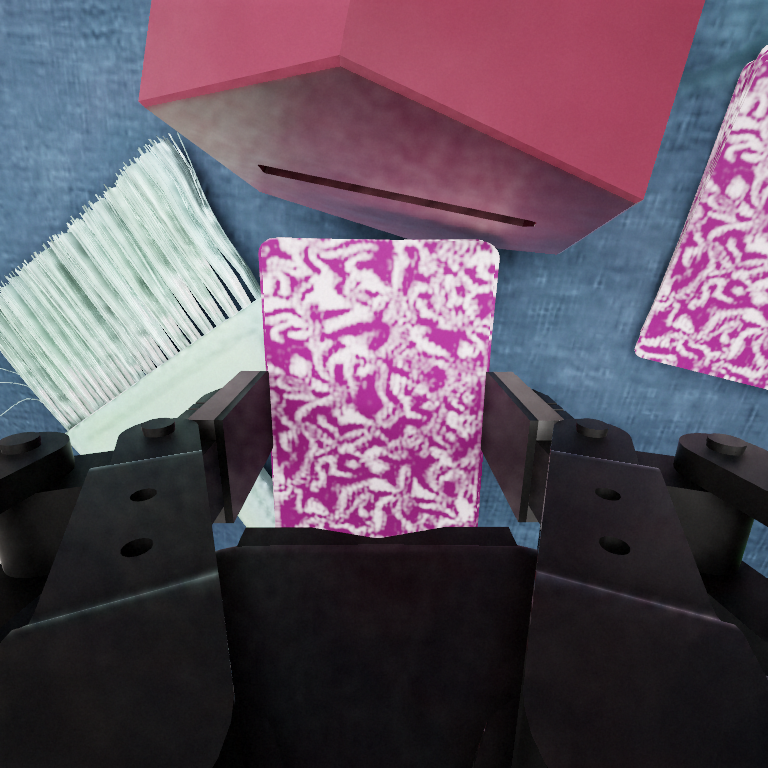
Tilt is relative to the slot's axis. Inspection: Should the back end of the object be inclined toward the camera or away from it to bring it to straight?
The back end should be inclined 6° toward the camera.
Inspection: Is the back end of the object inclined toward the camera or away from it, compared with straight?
The back end is inclined 6° away from the camera.
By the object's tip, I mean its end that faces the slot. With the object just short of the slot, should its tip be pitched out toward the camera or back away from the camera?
Back away from the camera
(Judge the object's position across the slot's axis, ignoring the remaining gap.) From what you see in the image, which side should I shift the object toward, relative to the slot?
The right
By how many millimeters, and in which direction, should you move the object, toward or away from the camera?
13 mm toward the camera
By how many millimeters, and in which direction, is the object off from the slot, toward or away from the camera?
13 mm away from the camera
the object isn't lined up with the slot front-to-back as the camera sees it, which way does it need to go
forward, toward the camera
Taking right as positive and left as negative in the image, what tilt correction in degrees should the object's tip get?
13°
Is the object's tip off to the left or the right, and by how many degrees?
The left, 13°
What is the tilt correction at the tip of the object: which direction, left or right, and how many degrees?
Right, 13°
